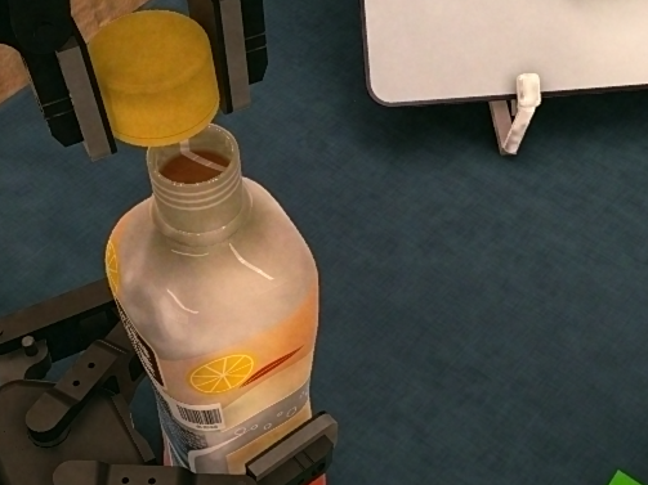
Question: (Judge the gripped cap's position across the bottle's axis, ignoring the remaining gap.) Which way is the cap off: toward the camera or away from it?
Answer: Toward the camera, 6 mm.

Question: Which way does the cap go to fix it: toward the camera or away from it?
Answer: Away from the camera, 6 mm.

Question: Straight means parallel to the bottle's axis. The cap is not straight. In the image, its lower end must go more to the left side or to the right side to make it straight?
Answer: left

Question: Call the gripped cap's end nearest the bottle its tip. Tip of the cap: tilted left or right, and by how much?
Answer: Right by 2°

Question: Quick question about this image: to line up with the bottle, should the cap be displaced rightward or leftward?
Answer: It should be displaced rightward.

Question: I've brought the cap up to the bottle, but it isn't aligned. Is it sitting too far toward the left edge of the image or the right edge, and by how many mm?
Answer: The left edge, 6 mm
